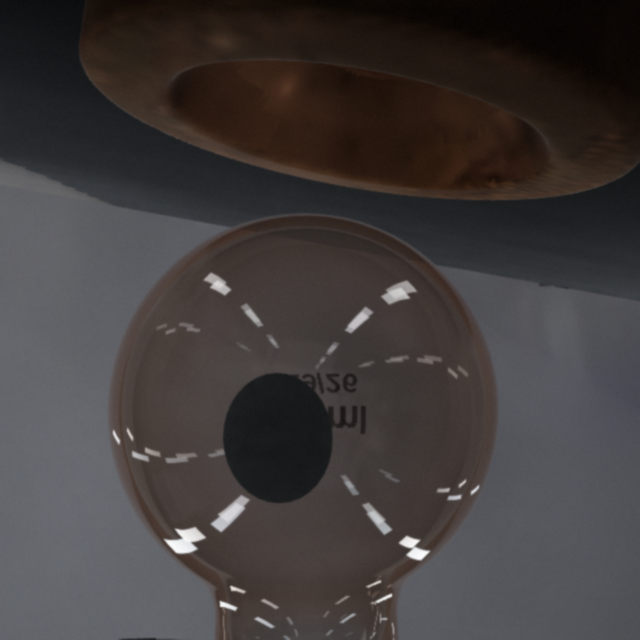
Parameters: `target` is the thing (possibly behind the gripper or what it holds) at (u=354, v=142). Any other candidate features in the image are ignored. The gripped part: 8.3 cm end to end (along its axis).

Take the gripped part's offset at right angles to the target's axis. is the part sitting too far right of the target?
no

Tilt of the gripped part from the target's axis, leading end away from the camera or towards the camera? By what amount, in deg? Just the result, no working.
away, 12 degrees

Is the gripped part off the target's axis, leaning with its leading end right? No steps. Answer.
no

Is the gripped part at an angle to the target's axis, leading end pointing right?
no

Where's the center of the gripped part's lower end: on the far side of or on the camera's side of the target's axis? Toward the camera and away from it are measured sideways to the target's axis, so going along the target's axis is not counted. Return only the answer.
camera's side

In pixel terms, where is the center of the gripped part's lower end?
(303, 222)

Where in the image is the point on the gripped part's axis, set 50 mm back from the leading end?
(306, 592)

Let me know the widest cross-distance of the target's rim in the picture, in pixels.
387 px

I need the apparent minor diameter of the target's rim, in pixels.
106 px

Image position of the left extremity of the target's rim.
(172, 109)

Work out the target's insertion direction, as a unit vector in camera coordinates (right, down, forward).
[0.17, -0.98, -0.07]

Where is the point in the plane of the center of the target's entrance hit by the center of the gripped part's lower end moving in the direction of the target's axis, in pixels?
(320, 123)

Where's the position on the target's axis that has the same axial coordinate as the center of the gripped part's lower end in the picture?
(338, 233)

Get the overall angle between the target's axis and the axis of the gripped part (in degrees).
16 degrees
